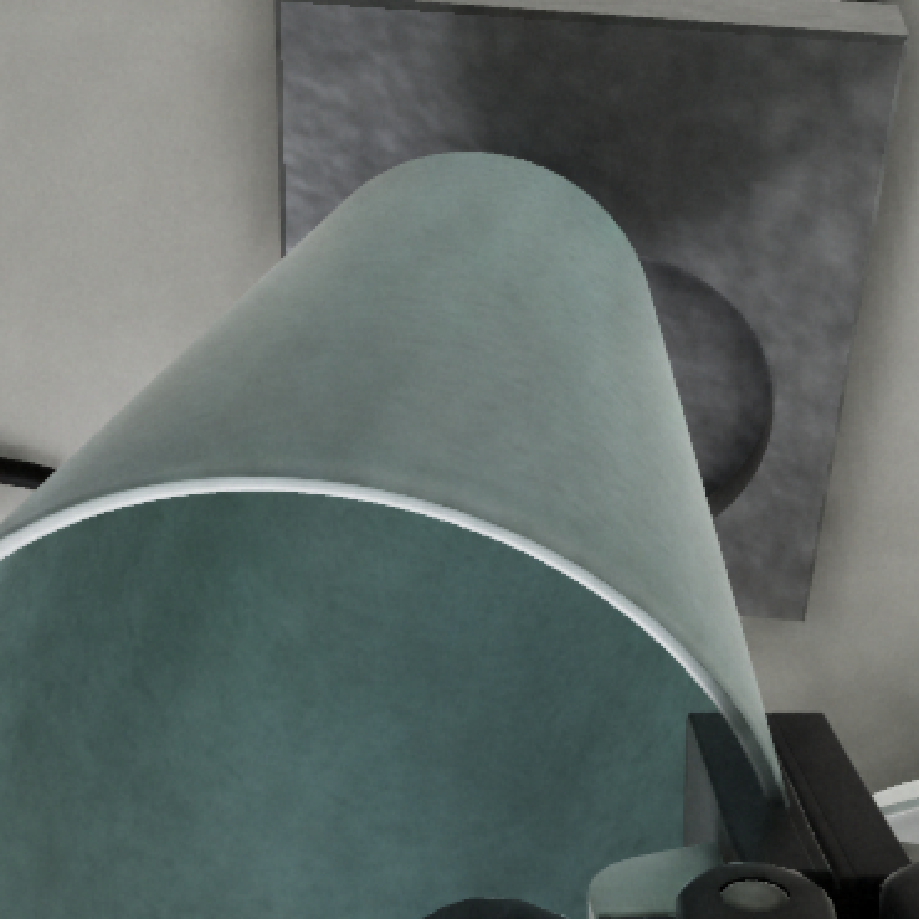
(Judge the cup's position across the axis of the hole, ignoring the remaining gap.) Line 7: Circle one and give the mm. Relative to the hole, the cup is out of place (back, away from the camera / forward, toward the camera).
Forward, toward the camera, 25.1 mm
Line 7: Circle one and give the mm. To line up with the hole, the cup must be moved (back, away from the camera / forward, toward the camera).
Back, away from the camera, 25.1 mm
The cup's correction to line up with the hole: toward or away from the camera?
Away
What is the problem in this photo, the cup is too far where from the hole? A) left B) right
A
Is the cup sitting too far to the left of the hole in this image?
Yes
